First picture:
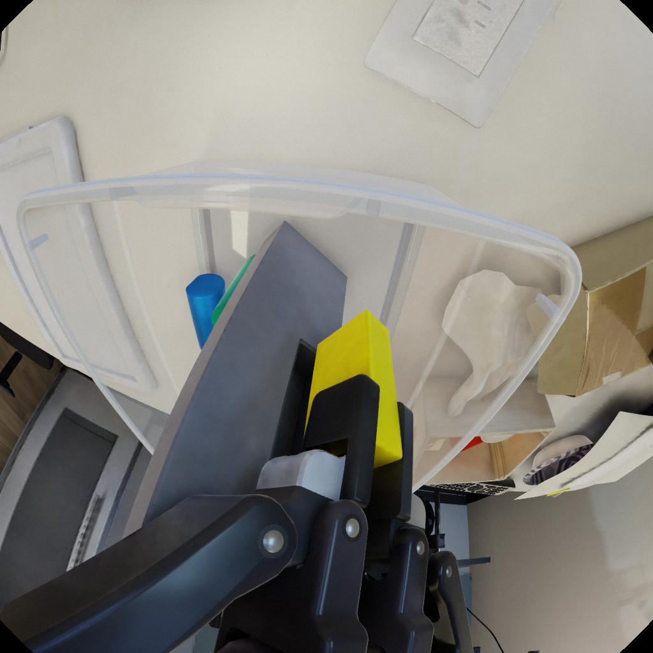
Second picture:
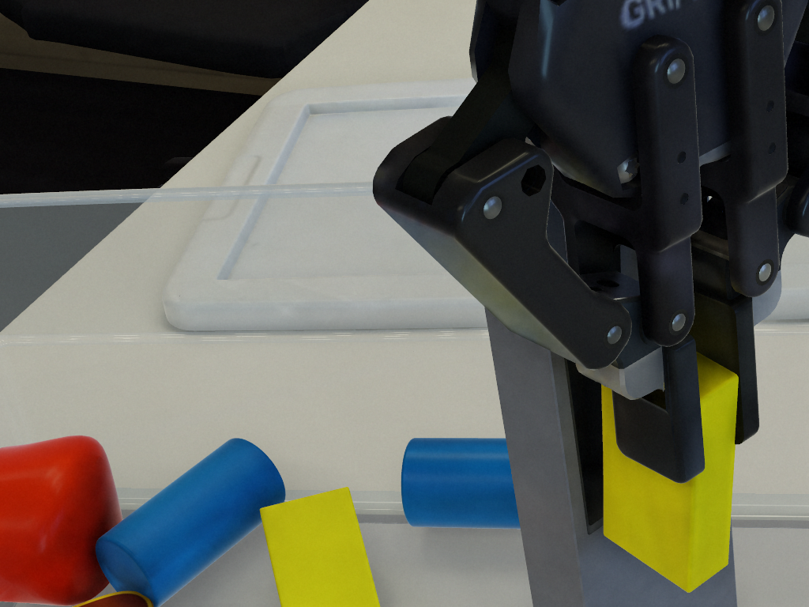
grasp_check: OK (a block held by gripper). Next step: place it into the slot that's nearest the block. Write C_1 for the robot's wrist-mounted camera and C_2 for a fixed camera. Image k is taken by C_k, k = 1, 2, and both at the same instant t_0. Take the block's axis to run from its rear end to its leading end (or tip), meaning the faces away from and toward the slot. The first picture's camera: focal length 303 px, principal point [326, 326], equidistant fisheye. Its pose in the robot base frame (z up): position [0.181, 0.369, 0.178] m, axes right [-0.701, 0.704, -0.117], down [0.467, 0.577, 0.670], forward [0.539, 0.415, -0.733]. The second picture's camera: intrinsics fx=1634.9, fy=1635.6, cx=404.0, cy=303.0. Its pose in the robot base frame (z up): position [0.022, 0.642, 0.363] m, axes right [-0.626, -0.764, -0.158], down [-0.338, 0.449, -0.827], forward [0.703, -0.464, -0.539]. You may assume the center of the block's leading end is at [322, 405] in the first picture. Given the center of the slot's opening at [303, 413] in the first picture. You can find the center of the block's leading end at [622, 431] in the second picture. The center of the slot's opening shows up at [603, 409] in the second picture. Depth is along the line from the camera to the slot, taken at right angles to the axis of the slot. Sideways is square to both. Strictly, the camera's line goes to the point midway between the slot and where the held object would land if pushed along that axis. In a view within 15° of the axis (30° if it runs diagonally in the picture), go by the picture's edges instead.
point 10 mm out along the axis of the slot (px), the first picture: [321, 405]
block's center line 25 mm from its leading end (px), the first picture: [374, 376]
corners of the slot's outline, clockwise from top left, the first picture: [299, 342], [329, 364], [310, 498], [266, 481]
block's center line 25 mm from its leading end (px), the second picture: [700, 481]
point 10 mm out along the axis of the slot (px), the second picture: [633, 425]
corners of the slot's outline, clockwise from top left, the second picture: [561, 320], [619, 284], [641, 489], [589, 527]
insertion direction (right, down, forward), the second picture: [-0.63, -0.34, 0.70]
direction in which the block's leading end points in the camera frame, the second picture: [-0.64, -0.41, 0.65]
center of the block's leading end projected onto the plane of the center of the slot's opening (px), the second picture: [598, 419]
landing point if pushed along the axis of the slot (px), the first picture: [308, 412]

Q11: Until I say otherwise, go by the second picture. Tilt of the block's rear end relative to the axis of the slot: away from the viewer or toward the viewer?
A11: away

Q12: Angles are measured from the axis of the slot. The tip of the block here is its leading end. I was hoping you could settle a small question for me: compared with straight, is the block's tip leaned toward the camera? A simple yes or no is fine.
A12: Yes

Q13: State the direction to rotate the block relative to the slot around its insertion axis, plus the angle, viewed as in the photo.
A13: counterclockwise, 1.7°

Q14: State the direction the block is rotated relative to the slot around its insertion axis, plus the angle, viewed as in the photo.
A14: clockwise, 1.7°

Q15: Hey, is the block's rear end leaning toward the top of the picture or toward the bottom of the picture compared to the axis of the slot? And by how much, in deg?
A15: down, 3.3°

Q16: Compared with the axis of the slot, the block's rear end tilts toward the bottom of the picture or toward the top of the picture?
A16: down

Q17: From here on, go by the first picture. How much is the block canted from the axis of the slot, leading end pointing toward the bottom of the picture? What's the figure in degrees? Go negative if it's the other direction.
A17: 3.5

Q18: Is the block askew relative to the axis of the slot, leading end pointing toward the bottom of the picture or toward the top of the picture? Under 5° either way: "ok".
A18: ok
